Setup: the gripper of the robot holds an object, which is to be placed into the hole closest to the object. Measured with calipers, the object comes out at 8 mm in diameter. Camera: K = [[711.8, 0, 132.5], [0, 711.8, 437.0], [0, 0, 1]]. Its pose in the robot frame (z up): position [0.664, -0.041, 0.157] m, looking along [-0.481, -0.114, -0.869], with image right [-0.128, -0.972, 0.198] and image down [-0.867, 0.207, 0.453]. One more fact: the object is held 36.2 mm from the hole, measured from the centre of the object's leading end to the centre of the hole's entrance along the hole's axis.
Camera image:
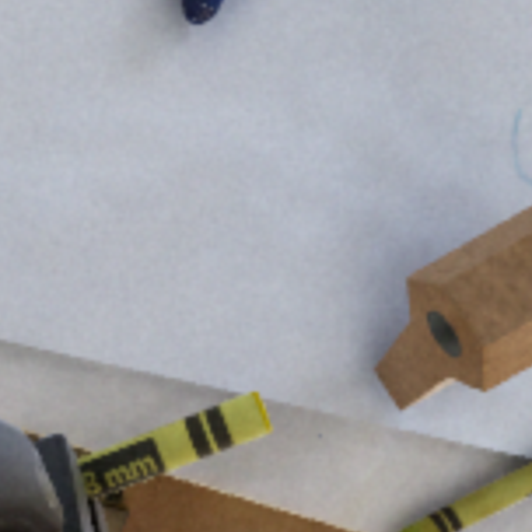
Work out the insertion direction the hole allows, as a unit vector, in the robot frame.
[0.35, -0.94, 0.00]

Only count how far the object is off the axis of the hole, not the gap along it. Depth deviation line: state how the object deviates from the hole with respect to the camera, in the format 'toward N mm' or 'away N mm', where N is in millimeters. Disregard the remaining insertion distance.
toward 8 mm

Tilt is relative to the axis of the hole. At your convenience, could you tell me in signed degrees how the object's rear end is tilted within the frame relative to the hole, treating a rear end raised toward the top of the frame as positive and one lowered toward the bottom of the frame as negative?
+8.8°

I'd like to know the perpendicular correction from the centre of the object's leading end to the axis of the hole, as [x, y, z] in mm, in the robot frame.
[-7.2, -2.7, -4.7]

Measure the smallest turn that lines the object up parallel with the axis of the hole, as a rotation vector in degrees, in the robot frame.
[8, 3, 5]

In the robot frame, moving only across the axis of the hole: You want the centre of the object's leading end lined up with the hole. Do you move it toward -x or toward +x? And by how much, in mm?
-x, 7 mm

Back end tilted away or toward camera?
away

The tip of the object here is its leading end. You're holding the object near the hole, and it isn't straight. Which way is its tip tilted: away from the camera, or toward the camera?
toward

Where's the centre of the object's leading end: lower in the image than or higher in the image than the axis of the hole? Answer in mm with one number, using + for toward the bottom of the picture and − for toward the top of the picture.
-4
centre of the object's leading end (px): [265, 410]
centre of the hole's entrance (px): [443, 334]
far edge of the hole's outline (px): [435, 338]
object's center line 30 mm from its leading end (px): [109, 470]
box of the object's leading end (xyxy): [256, 389, 273, 432]
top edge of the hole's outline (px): [431, 314]
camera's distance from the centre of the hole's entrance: 14.4 cm
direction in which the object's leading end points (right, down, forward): [0.92, -0.36, -0.15]
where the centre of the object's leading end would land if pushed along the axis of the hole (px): [448, 307]
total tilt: 10.0°
